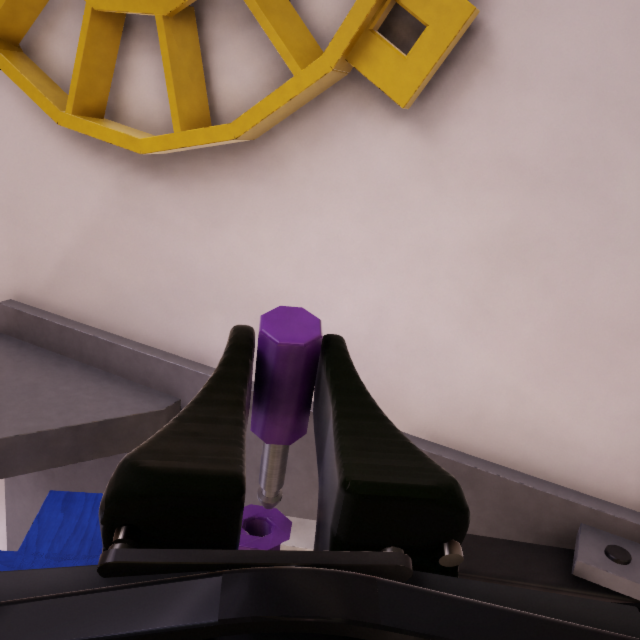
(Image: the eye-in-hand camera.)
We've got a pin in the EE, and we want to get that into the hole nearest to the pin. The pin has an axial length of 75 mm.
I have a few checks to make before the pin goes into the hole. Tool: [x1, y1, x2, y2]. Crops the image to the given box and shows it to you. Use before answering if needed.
[200, 380, 380, 560]
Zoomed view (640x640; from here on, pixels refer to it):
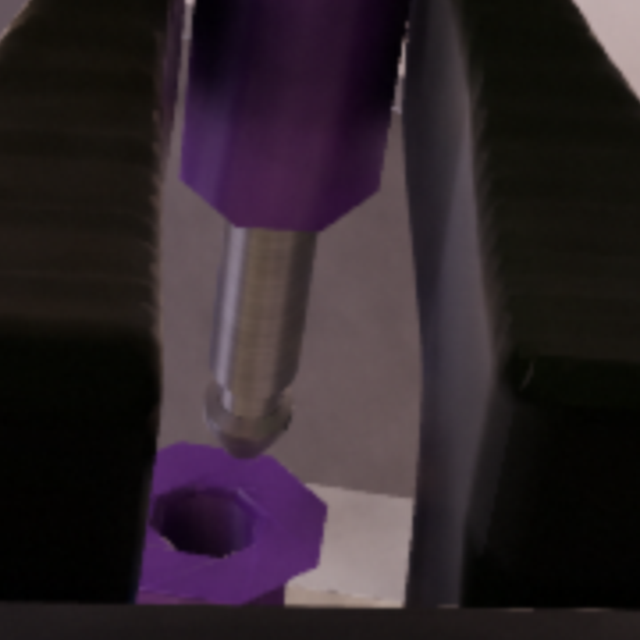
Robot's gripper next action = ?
Swing the pin's tail end 19° to the far side, pivoting on its leading end. Move the pin 2.5 mm left and 0.6 mm to the near side. Then slide it straight in.
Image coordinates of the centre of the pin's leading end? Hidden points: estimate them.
(243, 441)
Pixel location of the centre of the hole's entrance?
(208, 520)
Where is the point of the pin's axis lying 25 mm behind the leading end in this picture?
(266, 262)
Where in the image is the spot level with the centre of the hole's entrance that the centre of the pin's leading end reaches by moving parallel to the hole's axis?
(235, 518)
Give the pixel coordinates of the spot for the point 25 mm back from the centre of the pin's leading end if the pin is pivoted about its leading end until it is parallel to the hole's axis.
(271, 199)
